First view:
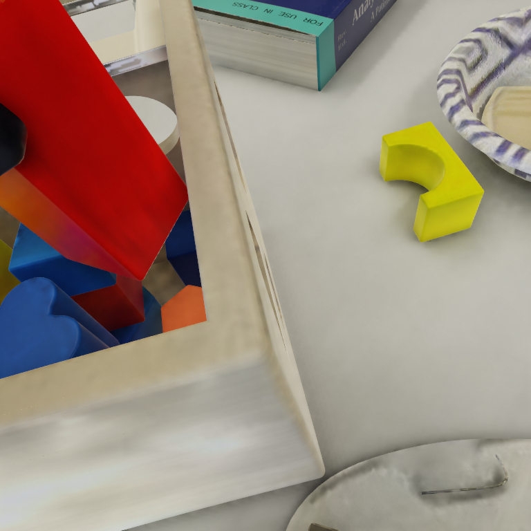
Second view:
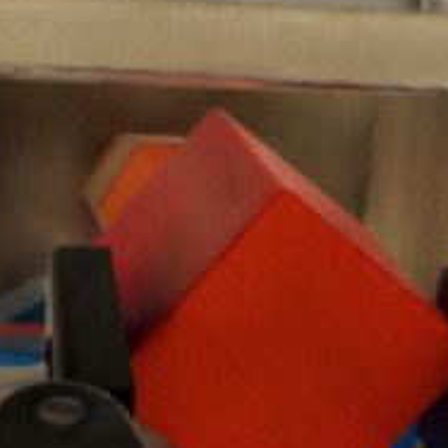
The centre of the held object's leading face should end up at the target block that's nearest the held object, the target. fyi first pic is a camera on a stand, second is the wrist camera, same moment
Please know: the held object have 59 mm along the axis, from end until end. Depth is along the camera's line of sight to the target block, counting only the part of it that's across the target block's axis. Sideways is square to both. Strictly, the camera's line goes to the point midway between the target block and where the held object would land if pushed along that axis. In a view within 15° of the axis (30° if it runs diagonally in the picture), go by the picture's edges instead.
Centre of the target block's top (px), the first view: [191, 313]
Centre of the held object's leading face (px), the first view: [129, 226]
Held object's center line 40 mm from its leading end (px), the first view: [20, 113]
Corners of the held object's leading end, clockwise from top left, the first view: [119, 180], [195, 193], [143, 283], [65, 259]
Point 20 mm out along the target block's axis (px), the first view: [173, 288]
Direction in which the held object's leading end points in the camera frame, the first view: [0.30, 0.50, 0.81]
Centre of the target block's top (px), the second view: [176, 211]
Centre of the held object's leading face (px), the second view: [222, 242]
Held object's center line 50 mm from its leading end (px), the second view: [284, 346]
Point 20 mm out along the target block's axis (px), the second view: [191, 221]
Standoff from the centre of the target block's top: 54.3 mm
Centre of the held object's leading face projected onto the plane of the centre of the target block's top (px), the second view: [175, 210]
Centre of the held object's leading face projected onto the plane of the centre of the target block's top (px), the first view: [191, 313]
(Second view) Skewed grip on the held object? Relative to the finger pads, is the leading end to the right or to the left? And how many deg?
Right, 0.2°
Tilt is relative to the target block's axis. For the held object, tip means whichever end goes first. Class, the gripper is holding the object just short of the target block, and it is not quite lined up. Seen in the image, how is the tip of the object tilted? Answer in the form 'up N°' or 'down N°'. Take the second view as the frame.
up 7.5°
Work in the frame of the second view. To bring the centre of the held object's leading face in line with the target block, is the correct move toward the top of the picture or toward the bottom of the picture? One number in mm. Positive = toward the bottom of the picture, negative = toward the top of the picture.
0.1
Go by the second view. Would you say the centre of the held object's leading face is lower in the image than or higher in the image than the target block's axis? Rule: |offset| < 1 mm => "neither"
neither
